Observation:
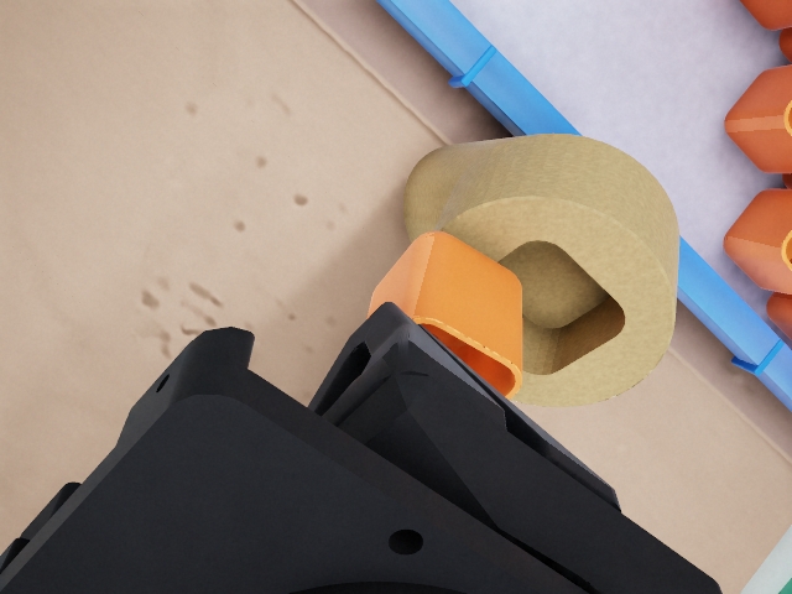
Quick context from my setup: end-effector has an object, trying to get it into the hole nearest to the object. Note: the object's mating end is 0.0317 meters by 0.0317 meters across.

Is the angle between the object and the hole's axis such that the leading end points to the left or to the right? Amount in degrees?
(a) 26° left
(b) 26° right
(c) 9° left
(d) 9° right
c
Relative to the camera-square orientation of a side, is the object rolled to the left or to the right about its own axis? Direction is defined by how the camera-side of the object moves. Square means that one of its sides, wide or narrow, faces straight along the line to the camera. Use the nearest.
right
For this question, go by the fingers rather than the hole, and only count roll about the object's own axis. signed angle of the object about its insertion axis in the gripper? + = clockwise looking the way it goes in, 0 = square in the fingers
-8°
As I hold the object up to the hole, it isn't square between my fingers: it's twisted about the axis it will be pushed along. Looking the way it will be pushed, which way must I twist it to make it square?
Clockwise
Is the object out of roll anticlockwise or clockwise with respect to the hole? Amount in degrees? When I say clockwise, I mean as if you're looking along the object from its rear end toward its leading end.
anticlockwise, 9°
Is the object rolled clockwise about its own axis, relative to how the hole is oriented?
no
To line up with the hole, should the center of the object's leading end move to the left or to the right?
right
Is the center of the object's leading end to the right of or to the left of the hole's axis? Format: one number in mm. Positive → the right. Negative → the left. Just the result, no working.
-24.2
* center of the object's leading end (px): [446, 290]
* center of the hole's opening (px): [539, 311]
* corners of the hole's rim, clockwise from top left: [445, 300], [542, 228], [638, 322], [536, 384]
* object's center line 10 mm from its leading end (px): [443, 315]
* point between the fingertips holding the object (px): [381, 326]
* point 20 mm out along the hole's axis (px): [526, 360]
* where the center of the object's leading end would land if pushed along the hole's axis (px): [449, 283]
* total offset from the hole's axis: 24.2 mm
